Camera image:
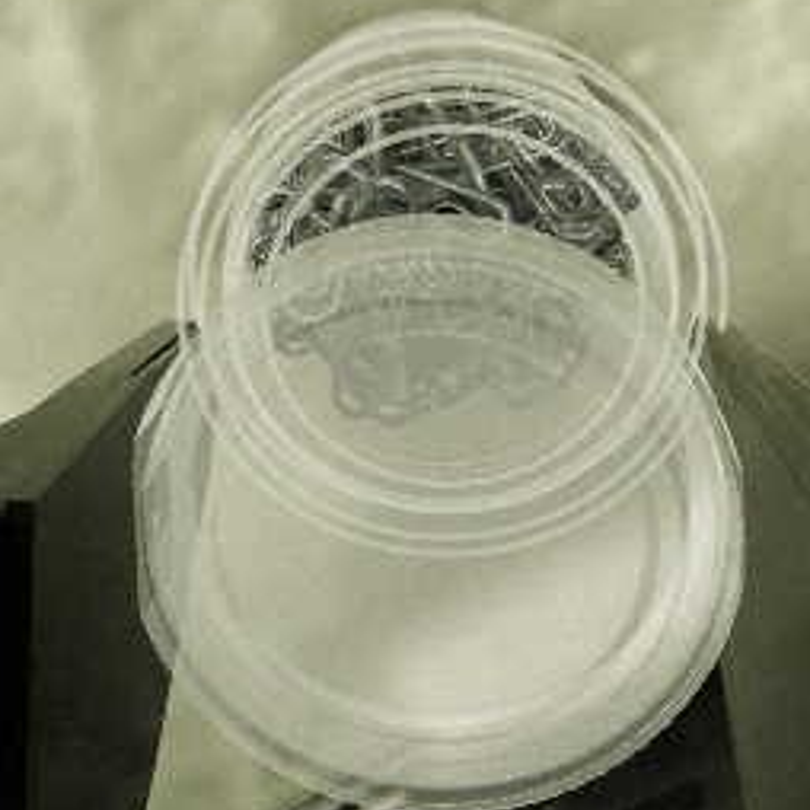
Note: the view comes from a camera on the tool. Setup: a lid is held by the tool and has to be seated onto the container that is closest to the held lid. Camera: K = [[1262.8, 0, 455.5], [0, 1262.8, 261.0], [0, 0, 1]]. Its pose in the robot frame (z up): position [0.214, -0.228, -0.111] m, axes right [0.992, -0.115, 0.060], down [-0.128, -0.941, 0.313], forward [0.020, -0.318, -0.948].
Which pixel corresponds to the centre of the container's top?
(455, 316)

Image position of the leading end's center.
(439, 493)

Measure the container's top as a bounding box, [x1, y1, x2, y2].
[227, 93, 679, 516]

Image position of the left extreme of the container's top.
(228, 346)

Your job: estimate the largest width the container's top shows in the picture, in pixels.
454

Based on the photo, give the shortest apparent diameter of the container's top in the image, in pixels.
420

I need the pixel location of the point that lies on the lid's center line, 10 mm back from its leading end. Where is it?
(433, 537)

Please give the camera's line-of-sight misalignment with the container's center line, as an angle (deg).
21

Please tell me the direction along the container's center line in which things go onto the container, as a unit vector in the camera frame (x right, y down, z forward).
[-0.06, -0.31, 0.95]

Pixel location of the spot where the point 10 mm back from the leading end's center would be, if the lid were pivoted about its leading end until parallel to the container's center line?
(444, 544)

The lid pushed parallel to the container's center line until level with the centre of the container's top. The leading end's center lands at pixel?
(434, 444)

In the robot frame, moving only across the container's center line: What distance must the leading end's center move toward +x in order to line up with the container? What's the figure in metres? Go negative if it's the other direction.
+0.004

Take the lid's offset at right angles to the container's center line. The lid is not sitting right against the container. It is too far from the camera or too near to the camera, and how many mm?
Too far from the camera, by 15 mm.

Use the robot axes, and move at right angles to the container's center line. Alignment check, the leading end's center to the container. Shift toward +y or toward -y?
+y

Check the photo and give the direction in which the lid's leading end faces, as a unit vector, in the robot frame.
[0.09, -0.09, -0.99]

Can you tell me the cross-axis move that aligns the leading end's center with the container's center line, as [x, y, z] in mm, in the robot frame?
[4.1, 14.7, 0.0]

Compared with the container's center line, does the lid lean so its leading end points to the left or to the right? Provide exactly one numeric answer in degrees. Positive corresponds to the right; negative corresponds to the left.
+5
